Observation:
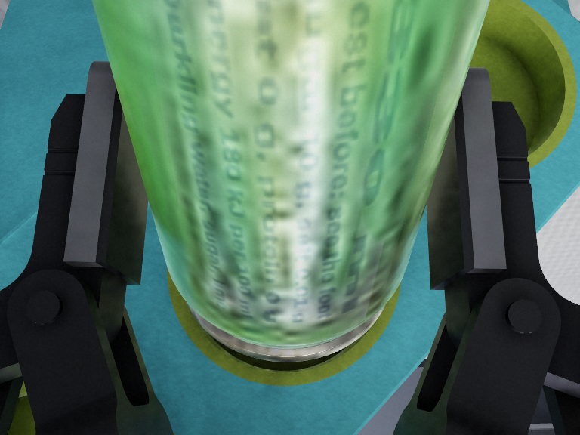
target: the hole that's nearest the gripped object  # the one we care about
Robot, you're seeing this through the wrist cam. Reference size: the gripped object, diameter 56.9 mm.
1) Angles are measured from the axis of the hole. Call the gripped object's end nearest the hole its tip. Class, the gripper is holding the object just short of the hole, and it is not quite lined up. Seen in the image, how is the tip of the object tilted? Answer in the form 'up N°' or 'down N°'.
down 25°
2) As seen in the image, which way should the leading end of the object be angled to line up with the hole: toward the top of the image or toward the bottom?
top
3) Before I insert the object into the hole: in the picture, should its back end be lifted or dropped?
Dropped
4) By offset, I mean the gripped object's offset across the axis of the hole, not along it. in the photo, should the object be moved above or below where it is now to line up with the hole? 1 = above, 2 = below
1
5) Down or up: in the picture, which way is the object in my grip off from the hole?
down
